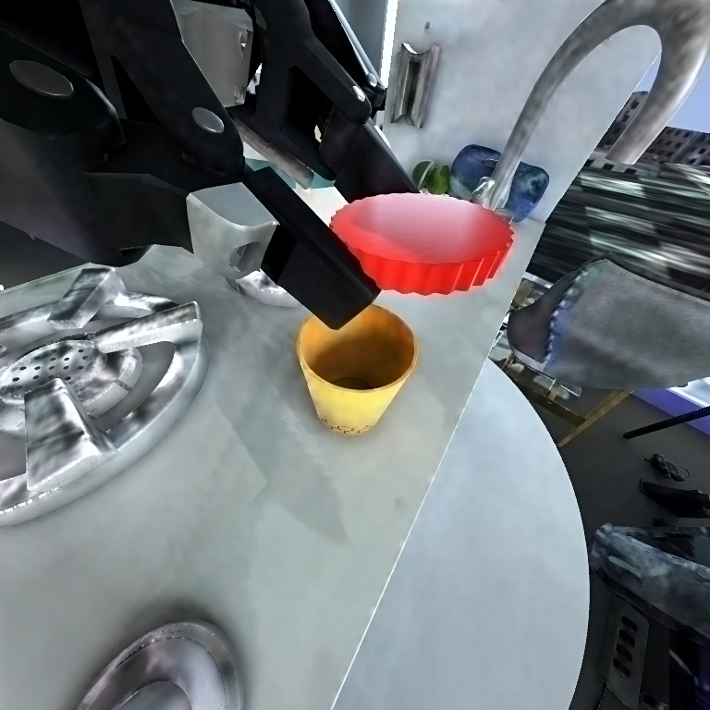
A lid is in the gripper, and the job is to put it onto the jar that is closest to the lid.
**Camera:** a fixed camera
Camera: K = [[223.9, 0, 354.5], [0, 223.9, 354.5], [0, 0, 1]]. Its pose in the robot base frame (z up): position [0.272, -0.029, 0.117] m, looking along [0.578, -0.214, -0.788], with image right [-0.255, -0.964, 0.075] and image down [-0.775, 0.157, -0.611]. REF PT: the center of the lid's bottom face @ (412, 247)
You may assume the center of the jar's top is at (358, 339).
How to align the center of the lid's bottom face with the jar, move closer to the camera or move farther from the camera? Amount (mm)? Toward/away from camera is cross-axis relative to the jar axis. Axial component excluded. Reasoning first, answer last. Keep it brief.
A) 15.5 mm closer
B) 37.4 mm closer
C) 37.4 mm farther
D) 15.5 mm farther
Bottom at (412, 247), jar at (358, 339)
Gap along the axis ≈ 29.3 mm
Pushed straight on, it lands at (392, 317)
Its miss has a component of 27.9 px farther from the camera
Scale that way ≈ 1.8 px/mm
Offset = 27.9 / 1.8 = 15.5 mm
Answer: A

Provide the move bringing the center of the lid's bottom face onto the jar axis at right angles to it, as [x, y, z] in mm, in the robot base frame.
[-8.7, 17.2, 0.0]

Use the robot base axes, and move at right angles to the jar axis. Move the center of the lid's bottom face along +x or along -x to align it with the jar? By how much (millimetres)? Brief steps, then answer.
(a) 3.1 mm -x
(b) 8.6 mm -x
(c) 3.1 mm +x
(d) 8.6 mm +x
Move right ≈ -11.5 mm, along [-0.45, -0.89, 0.00]
Move farther from the camera ≈ -15.5 mm, along [0.89, -0.45, 0.00]
x: -11.5 × -0.45 + -15.5 × 0.89 = -8.6 mm
Answer: b

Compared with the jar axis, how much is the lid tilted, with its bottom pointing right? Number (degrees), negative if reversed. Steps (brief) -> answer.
Bottom at (412, 247)
10 mm back along its center line: (419, 210)
If it were straight, that would be at (422, 211)
The difference has a component of 3.3 px left
At about 3.69 px/mm, that's 3.3 / 3.69 = 0.9 mm
Its rear end leans asin(0.9 / 10) = 5° that way, so its bottom points right
Answer: +5

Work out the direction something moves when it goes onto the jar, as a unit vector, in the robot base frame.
[0.00, 0.00, -1.00]

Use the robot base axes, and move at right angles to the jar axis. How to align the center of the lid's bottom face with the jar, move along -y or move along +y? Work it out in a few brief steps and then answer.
Move right ≈ -11.5 mm, along [-0.45, -0.89, 0.00]
Move farther from the camera ≈ -15.5 mm, along [0.89, -0.45, 0.00]
y: -11.5 × -0.89 + -15.5 × -0.45 = 17.2 mm
Answer: +y

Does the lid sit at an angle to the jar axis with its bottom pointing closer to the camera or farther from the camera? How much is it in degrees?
1° closer
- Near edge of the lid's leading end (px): (407, 295)
